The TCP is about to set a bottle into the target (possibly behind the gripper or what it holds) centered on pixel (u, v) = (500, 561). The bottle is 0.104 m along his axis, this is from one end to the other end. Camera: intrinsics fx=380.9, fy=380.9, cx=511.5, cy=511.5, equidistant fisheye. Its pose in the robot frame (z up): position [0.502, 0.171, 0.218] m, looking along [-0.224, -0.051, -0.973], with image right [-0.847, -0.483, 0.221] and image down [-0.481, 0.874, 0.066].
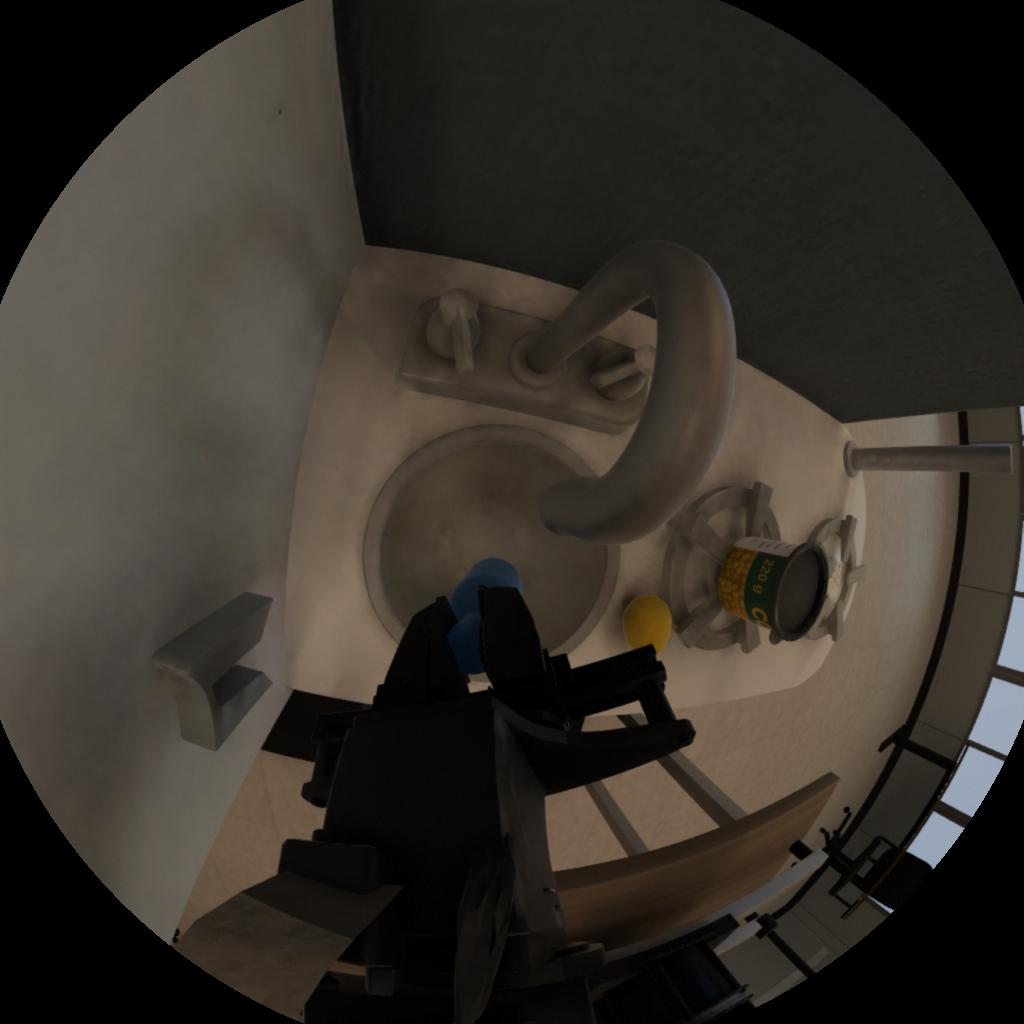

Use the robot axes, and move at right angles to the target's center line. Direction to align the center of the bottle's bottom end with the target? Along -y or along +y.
-y

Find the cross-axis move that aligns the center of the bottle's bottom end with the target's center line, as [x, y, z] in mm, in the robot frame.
[1.6, -13.3, 0.0]

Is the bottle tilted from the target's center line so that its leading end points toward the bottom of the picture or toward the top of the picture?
down

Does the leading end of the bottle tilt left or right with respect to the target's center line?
right

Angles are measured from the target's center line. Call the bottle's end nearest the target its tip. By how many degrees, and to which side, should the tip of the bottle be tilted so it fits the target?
14° to the left

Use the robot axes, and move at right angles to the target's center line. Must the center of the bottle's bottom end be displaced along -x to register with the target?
no

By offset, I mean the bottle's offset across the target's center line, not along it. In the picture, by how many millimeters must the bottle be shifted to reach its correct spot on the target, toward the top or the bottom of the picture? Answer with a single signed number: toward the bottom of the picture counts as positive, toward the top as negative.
-12.3 mm

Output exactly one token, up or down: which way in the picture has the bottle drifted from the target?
down

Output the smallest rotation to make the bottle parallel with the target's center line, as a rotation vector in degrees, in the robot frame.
[4, -14, 0]

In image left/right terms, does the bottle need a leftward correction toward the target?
No

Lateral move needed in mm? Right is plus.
5.2 mm

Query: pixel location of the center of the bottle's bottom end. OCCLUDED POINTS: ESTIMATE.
(493, 585)

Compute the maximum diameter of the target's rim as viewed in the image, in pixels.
231

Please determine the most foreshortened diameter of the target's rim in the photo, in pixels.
223

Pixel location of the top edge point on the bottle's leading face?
(493, 557)

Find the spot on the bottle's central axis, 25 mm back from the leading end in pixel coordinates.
(490, 594)

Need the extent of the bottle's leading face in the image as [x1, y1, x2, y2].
[465, 557, 521, 612]

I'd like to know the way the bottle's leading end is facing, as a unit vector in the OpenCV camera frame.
[0.02, 0.00, 1.00]

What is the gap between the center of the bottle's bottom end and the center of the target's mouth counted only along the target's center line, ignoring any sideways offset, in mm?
7.1

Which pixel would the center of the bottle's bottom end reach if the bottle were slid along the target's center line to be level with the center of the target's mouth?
(491, 582)

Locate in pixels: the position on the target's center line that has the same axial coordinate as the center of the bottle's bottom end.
(502, 564)

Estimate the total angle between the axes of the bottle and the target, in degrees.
14
